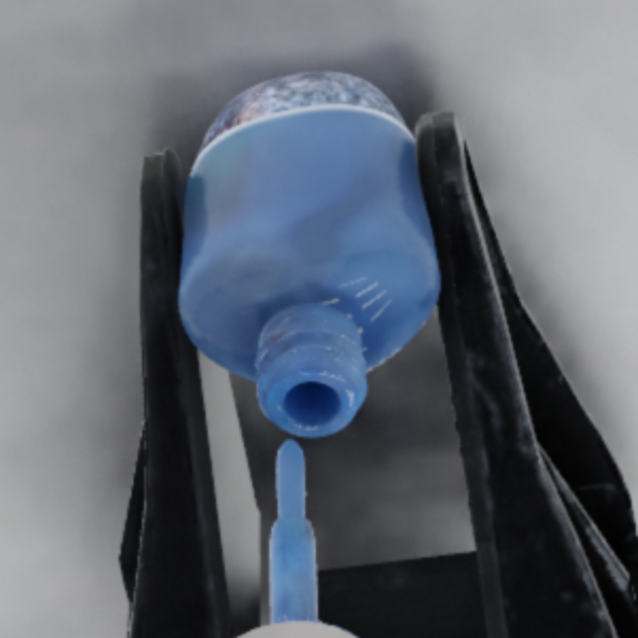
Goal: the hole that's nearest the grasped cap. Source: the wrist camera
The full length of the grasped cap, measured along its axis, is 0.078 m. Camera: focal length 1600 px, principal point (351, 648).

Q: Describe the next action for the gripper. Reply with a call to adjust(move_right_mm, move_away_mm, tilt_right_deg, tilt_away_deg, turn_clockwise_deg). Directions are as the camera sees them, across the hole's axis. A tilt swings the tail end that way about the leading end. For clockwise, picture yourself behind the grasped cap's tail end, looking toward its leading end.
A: adjust(2.6, -1.9, 0, 2, 0)
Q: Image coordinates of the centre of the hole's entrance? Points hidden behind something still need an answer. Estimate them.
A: (311, 404)
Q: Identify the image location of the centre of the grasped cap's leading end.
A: (290, 444)
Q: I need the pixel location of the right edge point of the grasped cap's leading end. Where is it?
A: (302, 443)
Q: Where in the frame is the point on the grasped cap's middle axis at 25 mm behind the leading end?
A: (294, 607)
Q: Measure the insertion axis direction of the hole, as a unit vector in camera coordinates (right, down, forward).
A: [-0.04, -0.77, 0.64]
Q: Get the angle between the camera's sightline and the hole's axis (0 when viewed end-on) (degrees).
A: 41.8 deg
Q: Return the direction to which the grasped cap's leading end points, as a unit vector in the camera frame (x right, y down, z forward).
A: [-0.04, -0.75, 0.66]
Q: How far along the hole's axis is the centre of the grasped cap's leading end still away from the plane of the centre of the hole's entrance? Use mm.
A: 4.4 mm
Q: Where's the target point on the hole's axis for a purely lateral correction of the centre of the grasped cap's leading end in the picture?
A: (313, 430)
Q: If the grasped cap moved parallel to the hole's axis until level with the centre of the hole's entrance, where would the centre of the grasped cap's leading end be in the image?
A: (289, 417)
